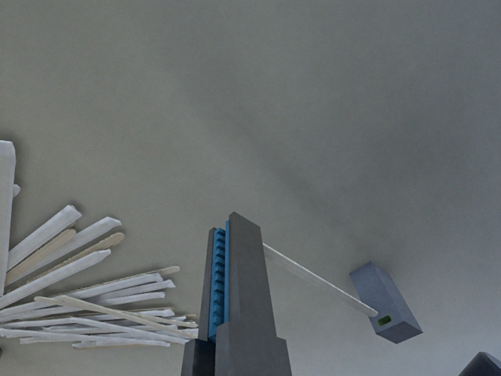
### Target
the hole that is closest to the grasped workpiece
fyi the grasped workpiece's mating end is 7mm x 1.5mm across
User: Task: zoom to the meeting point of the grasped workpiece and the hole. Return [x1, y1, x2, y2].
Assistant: [330, 270, 430, 370]
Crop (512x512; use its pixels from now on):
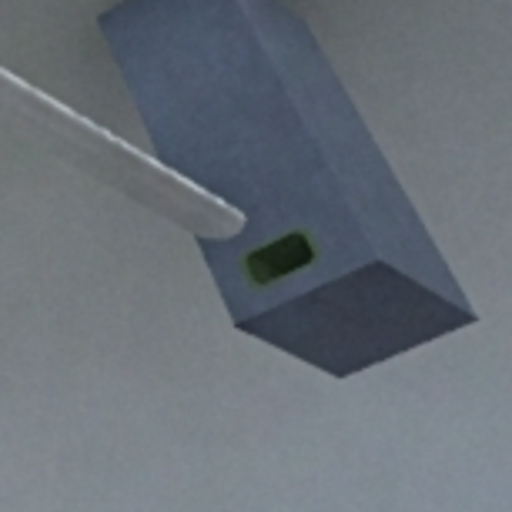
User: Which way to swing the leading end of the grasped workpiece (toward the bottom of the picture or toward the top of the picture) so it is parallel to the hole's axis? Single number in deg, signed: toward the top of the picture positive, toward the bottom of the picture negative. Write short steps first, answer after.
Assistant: Leading end at (230, 230)
50 mm back along its center line: (30, 113)
If it were straight, that would be at (31, 119)
The difference has a component of 4.2 px toward the top of the picture
At about 8.38 px/mm, that's 4.2 / 8.38 = 0.5 mm
Its back end leans asin(0.5 / 50) = 1° that way, so its leading end points toward the bottom of the picture
=> 1
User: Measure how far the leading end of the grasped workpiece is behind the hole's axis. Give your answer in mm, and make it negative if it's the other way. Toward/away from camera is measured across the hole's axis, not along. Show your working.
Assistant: Leading end at (230, 230), hole at (279, 258)
Gap along the axis ≈ 24.5 mm
Pushed straight in, it lands at (310, 275)
Its miss has a component of 35.9 px toward the viewer
Scale that way ≈ 7.23 px/mm
Offset = 35.9 / 7.23 = 5.0 mm
=> -5.0
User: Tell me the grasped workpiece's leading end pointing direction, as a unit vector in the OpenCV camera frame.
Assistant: [0.71, 0.51, 0.48]
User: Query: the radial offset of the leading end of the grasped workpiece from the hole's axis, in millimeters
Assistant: 5.0 mm
